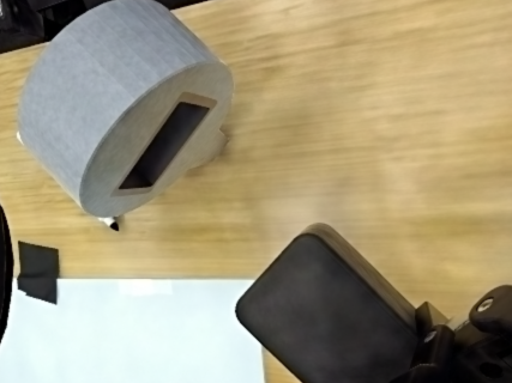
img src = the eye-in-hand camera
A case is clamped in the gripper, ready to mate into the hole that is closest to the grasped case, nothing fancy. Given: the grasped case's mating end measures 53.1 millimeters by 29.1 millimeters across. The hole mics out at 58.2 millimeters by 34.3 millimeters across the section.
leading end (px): [272, 261]
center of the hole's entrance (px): [164, 148]
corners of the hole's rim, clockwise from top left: [181, 99], [210, 108], [152, 186], [116, 191]
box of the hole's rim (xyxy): [116, 99, 210, 191]
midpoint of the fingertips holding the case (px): [389, 358]
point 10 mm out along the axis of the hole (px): [177, 161]
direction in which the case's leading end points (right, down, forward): [-0.71, -0.69, 0.16]
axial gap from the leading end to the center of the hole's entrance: 82.1 mm
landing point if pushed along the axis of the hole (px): [146, 133]
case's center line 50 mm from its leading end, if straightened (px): [355, 344]
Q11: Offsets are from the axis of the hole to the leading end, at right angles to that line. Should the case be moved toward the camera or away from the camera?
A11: away from the camera
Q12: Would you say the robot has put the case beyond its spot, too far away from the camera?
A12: No
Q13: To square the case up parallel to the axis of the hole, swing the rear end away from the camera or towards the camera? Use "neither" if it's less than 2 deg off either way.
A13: away
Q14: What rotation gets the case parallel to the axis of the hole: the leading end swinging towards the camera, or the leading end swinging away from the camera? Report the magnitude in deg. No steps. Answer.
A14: towards, 4 deg
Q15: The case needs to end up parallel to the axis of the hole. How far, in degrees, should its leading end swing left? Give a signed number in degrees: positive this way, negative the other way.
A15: -1
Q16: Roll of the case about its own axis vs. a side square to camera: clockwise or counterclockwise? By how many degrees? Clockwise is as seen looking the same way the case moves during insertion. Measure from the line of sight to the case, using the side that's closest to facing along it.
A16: counterclockwise, 21 deg
